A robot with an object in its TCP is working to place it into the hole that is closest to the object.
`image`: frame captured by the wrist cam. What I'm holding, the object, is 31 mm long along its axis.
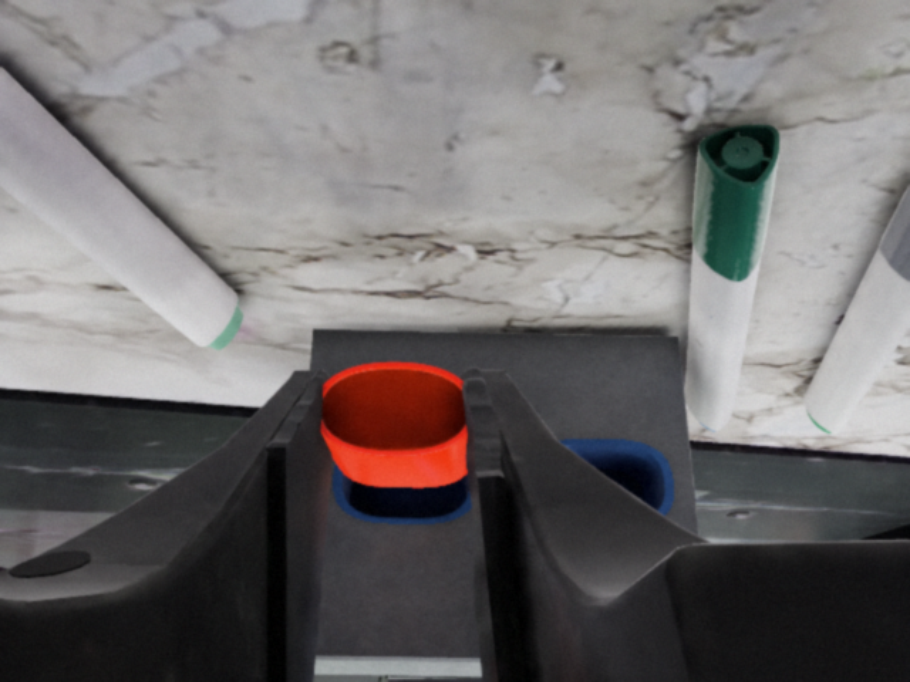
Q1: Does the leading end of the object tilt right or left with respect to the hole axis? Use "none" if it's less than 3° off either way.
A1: none

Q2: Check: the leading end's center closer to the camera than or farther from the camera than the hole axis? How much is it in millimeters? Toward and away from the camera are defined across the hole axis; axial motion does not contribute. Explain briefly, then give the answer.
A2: Leading end at (405, 444), hole at (406, 478)
Gap along the axis ≈ 24.6 mm
Pushed straight in, it lands at (408, 479)
Its miss has a component of 0.8 px closer to the camera
Scale that way ≈ 4.5 px/mm
Offset = 0.8 / 4.5 = 0.2 mm
Answer: 0.2 mm closer

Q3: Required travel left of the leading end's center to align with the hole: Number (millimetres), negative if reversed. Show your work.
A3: Leading end at (405, 444), hole at (406, 478)
Gap along the axis ≈ 24.6 mm
Pushed straight in, it lands at (408, 479)
Its miss has a component of 2.3 px right
Scale that way ≈ 4.63 px/mm
Offset = 2.3 / 4.63 = 0.5 mm
Answer: 0.5

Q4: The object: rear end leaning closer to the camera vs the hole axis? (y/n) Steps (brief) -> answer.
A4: If it were straight, the object would be seen about 18° from end-on
It's seen about 11° from end-on
Its rear end leans 18 - 11 = 7° closer to the camera, so its leading end points farther from the camera
Answer: yes

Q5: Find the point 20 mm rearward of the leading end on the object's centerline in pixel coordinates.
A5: (398, 422)

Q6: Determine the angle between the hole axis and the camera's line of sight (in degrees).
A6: 16

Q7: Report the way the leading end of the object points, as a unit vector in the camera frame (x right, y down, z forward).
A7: [0.00, 0.30, 0.96]

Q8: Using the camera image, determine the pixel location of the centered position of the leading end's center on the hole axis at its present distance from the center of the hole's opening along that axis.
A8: (402, 443)

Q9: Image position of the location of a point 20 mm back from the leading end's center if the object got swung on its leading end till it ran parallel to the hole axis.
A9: (402, 407)
